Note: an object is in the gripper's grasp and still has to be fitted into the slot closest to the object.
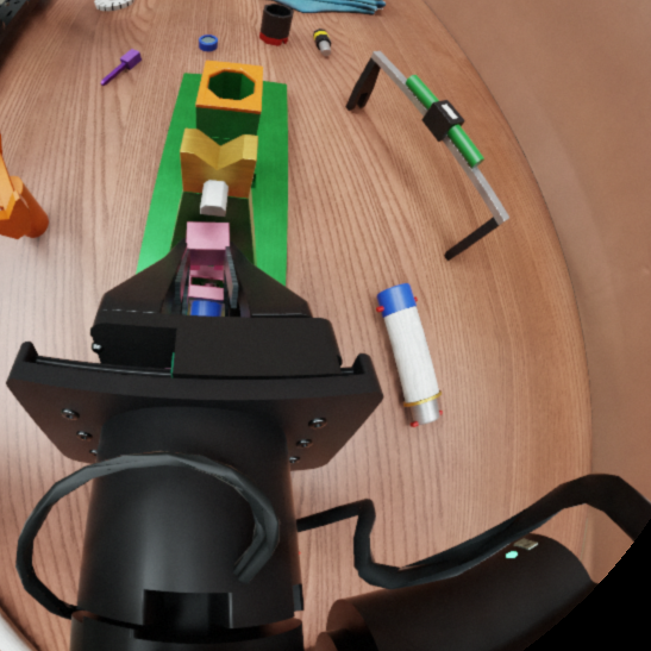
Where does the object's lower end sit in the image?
[206, 268]
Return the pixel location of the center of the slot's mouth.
[208, 282]
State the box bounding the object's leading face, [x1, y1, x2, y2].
[190, 264, 223, 271]
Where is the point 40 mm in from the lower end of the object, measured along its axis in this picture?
[207, 239]
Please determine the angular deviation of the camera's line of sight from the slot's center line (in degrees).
18°
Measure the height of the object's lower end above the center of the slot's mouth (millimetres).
5 mm
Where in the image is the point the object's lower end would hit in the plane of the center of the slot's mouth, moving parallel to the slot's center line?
[206, 271]
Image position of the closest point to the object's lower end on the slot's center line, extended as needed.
[208, 279]
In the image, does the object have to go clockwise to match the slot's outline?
Yes.
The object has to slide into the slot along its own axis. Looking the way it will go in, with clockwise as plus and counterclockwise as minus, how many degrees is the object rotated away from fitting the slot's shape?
-6°
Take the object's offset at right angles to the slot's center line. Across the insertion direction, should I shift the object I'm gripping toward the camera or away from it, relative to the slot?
I should shift it toward the camera.
